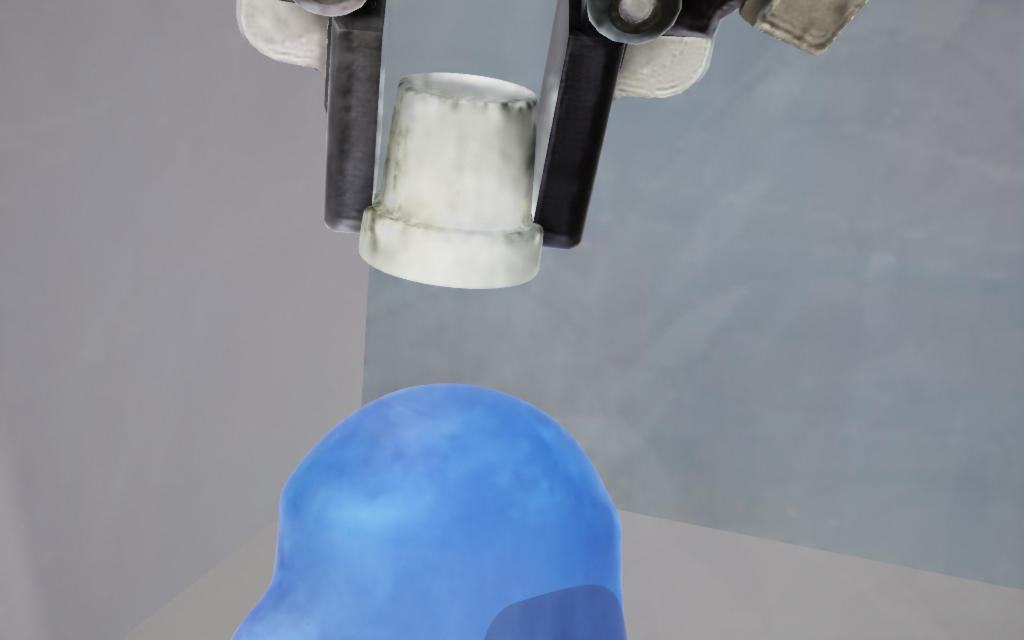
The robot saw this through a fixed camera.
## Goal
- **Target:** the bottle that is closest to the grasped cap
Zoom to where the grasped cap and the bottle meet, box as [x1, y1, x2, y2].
[220, 70, 720, 570]
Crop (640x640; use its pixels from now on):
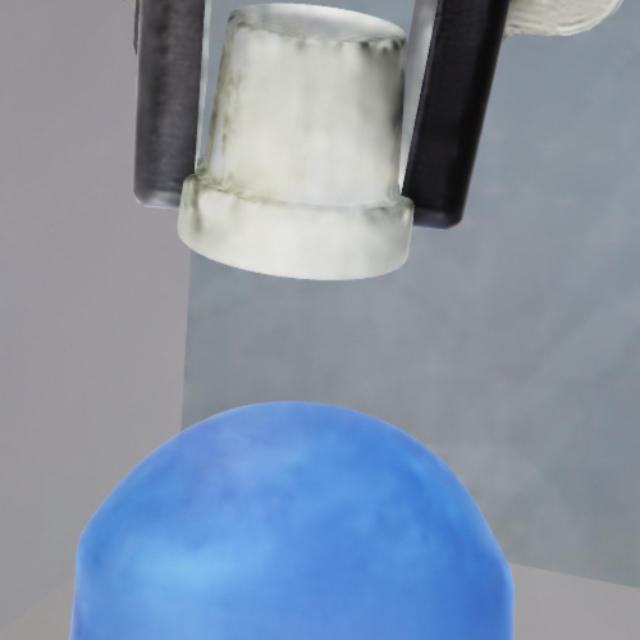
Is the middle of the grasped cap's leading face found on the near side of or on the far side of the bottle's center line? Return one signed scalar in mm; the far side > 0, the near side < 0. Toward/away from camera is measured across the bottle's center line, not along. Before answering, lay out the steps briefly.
Bottom at (292, 244), bottle at (289, 413)
Gap along the axis ≈ 21.8 mm
Pushed straight on, it lands at (281, 432)
Its miss has a component of 20.1 px to the near side
Scale that way ≈ 2.83 px/mm
Offset = 20.1 / 2.83 = 7.1 mm
So: -7.1
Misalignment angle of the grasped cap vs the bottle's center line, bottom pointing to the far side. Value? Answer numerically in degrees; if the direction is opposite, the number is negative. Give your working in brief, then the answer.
If it were straight, the grasped cap would be seen about 75° from end-on
It's seen about 73° from end-on
Its upper end leans 75 - 73 = 2° to the near side, so its bottom points to the far side
So: 2
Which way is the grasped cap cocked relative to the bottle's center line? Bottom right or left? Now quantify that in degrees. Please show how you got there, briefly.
Bottom at (292, 244)
20 mm back along its center line: (313, 66)
If it were straight, that would be at (303, 64)
The difference has a component of 10.2 px right
At about 9.34 px/mm, that's 10.2 / 9.34 = 1.1 mm
Its upper end leans asin(1.1 / 20) = 3° that way, so its bottom points left
So: left, 3°
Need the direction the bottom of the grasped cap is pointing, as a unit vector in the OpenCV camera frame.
[-0.12, 0.94, 0.31]
